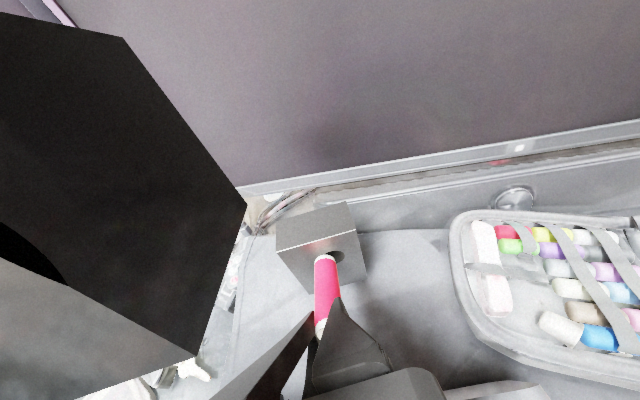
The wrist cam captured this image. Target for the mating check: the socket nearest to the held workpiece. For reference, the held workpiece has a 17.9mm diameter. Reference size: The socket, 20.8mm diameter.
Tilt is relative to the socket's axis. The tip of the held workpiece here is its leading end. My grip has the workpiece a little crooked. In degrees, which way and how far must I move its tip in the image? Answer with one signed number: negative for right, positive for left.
4°
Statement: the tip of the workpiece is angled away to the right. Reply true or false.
true
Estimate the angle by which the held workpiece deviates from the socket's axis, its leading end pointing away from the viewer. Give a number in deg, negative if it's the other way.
+17
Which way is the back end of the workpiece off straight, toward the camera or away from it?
Toward the camera, by 17°.
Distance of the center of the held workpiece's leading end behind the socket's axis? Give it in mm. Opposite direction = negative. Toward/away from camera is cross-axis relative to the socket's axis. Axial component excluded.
-5
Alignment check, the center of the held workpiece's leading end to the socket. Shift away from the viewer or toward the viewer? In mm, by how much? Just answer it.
5 mm away
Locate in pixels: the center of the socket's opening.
[332, 258]
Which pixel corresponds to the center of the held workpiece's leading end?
[324, 262]
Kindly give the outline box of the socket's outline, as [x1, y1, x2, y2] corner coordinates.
[320, 250, 344, 264]
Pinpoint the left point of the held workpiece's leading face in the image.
[314, 263]
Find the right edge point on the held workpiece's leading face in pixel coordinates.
[335, 260]
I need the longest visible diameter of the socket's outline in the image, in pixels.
25
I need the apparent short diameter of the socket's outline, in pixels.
13
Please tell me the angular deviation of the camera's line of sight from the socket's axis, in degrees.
59
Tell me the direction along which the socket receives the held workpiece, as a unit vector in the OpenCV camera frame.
[-0.15, -0.67, 0.73]
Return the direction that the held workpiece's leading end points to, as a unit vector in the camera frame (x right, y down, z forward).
[-0.03, -0.45, 0.89]
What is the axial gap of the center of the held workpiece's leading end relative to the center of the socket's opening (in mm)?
5
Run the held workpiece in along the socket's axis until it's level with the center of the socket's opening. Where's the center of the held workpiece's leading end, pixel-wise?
[323, 256]
